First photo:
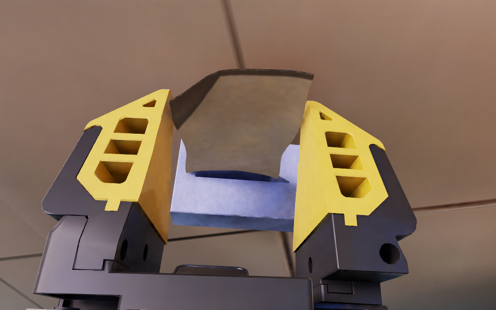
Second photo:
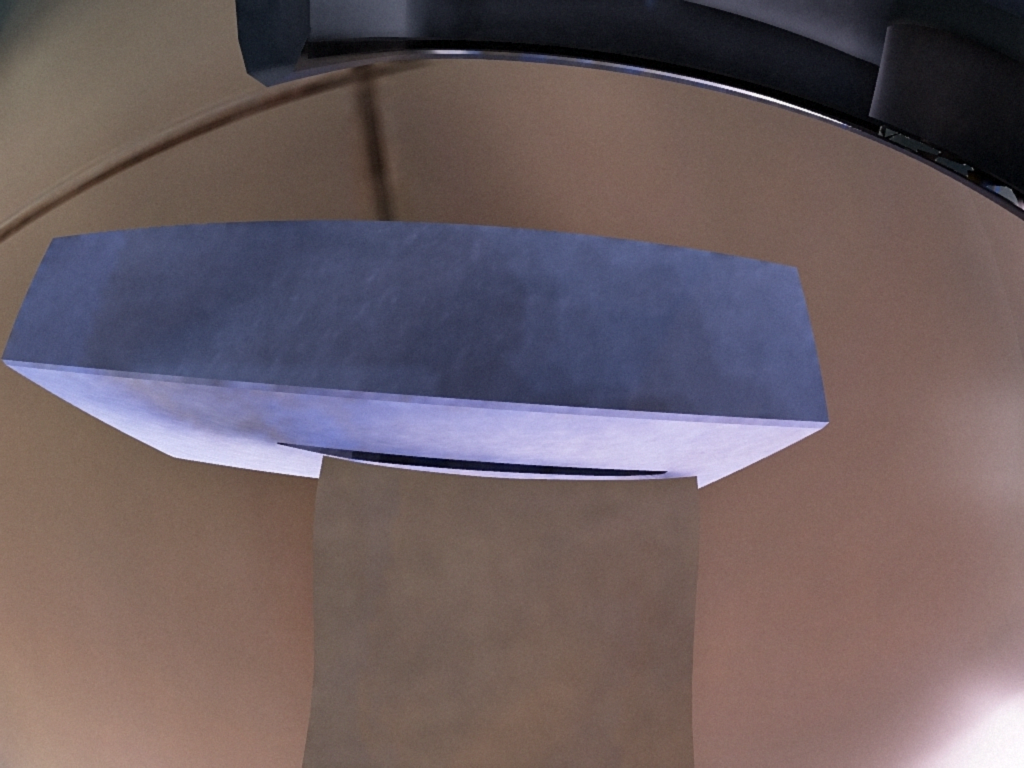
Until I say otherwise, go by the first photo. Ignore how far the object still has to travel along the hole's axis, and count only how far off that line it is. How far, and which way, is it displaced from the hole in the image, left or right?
6.6 mm left
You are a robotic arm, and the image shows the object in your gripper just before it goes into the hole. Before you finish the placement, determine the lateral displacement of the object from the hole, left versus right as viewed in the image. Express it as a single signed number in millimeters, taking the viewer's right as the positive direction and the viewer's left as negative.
-6.6 mm
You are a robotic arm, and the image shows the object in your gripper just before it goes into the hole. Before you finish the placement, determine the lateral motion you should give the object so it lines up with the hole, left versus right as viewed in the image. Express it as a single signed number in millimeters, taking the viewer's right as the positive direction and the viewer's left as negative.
+6.6 mm
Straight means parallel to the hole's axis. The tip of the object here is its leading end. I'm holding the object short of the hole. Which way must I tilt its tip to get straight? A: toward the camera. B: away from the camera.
A
